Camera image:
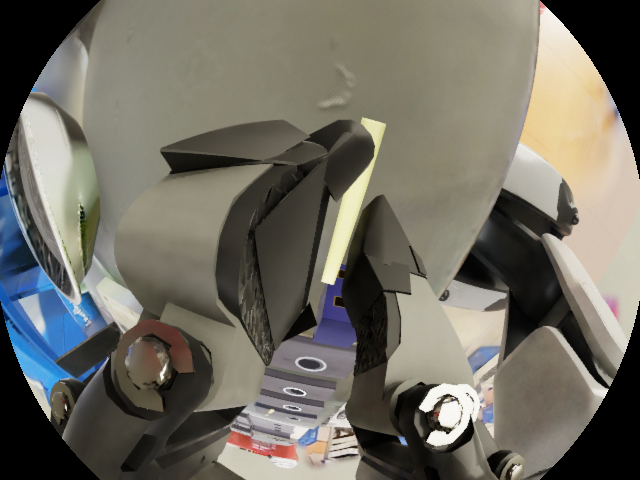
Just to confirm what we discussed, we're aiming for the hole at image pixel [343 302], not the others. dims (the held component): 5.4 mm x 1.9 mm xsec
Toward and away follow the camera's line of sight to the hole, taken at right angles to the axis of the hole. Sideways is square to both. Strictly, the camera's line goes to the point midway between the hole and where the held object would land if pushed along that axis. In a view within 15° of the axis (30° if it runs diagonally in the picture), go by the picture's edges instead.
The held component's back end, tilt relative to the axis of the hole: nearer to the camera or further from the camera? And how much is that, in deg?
further, 1°

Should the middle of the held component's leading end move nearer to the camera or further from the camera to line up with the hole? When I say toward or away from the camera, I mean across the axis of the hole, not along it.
nearer

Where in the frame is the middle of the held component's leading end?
(327, 281)

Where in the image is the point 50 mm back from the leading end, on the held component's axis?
(357, 180)

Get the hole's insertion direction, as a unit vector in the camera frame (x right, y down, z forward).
[-0.13, 0.63, 0.76]

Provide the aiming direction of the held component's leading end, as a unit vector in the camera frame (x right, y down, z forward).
[-0.13, 0.65, 0.75]

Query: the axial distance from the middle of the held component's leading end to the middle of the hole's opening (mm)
2.5 mm
